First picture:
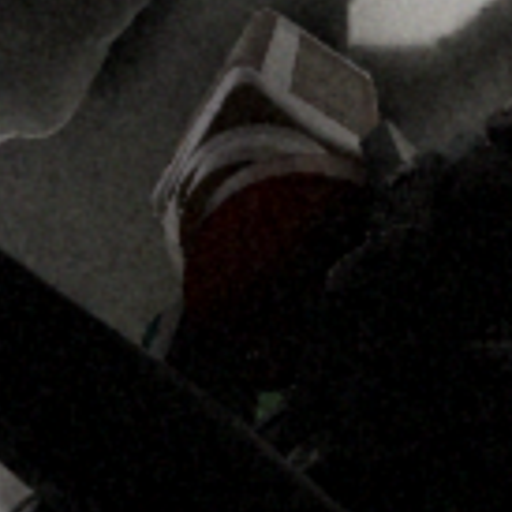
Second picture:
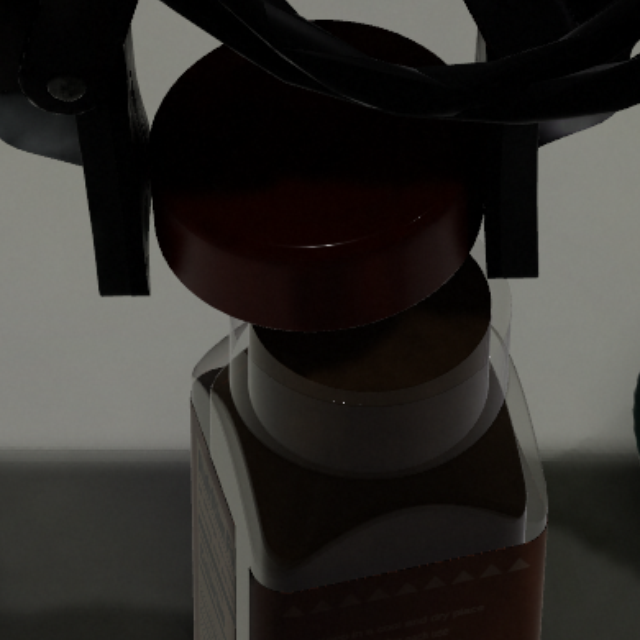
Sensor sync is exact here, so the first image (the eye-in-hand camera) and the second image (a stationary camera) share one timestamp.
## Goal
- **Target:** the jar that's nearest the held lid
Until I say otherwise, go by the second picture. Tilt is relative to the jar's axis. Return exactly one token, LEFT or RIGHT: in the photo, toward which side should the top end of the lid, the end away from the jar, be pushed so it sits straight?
RIGHT
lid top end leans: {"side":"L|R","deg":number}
{"side":"L","deg":3}
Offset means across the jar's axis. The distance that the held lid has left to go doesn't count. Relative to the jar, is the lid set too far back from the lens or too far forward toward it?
Too far back from the lens, 7 mm.
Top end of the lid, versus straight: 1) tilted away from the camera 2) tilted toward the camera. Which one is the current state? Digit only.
2
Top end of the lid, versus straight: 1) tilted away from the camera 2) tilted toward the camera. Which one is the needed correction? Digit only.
1
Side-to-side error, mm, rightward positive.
-7 mm
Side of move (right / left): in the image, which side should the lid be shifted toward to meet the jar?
Right
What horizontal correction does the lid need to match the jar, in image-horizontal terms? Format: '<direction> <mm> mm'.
right 7 mm
